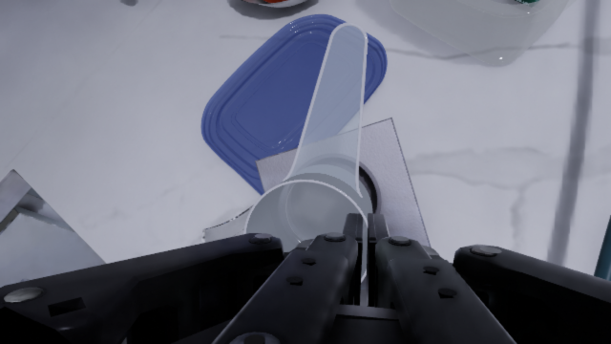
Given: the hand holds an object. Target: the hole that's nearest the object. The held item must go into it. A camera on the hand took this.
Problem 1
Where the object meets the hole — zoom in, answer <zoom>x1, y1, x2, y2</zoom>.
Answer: <zoom>240, 120, 420, 300</zoom>
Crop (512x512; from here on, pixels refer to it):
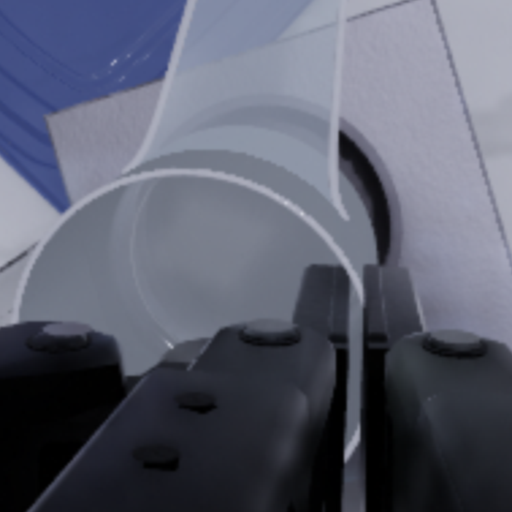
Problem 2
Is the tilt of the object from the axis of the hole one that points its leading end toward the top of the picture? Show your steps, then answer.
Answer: Leading end at (242,256)
30 mm back along its center line: (211,311)
If it were straight, that would be at (211,290)
The difference has a component of 20.7 px toward the bottom of the picture
At about 7.0 px/mm, that's 20.7 / 7.0 = 3.0 mm
Its back end leans asin(3.0 / 30) = 6° that way, so its leading end points toward the top of the picture
Answer: Yes
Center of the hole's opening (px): (265,228)
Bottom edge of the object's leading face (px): (243,381)
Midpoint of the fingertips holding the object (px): (356,344)
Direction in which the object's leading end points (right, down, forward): [0.19, -0.16, 0.97]
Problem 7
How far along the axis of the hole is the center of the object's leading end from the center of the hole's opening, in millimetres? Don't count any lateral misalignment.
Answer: Unclear when looking along the axis: roughly 8 to 30 mm. A look from the side would help.
